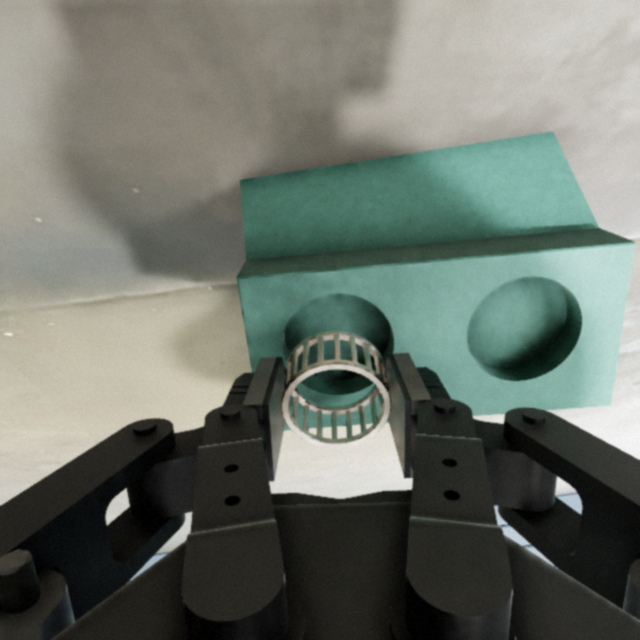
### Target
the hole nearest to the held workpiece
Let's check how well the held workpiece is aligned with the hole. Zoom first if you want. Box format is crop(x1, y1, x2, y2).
crop(220, 230, 450, 460)
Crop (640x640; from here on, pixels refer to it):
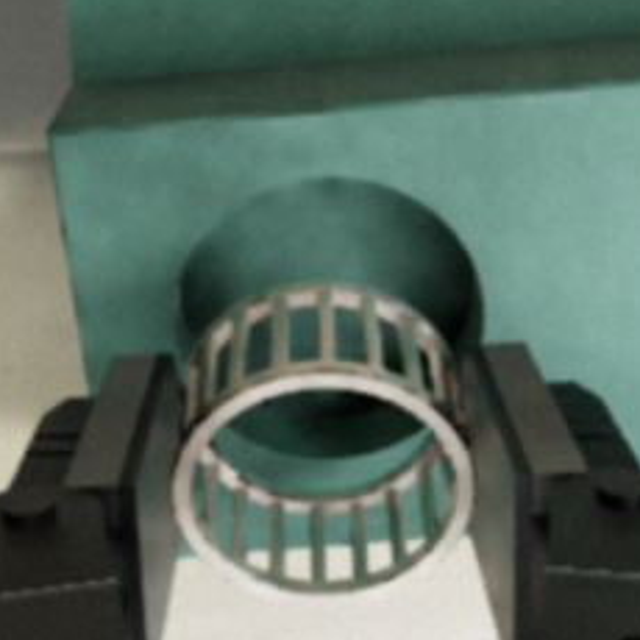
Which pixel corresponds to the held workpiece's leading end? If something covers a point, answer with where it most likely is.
[319, 397]
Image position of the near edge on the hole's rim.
[319, 176]
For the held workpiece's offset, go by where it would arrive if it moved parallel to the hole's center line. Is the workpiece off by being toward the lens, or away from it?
Away from the lens, 6 mm.
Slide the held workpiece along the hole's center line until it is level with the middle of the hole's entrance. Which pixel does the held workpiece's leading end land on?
[318, 369]
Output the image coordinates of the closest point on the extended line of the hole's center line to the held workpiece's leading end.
[330, 350]
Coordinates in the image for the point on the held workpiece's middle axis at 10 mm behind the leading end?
[321, 449]
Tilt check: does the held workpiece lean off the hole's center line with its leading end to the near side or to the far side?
near side
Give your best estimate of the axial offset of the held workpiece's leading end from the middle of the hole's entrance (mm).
7
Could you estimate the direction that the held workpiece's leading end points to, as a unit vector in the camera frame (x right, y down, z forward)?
[0.00, -0.51, 0.86]
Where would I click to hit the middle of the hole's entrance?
[328, 323]
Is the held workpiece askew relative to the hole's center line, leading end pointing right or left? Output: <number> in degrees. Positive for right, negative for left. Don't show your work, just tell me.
0
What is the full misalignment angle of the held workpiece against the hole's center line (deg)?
8
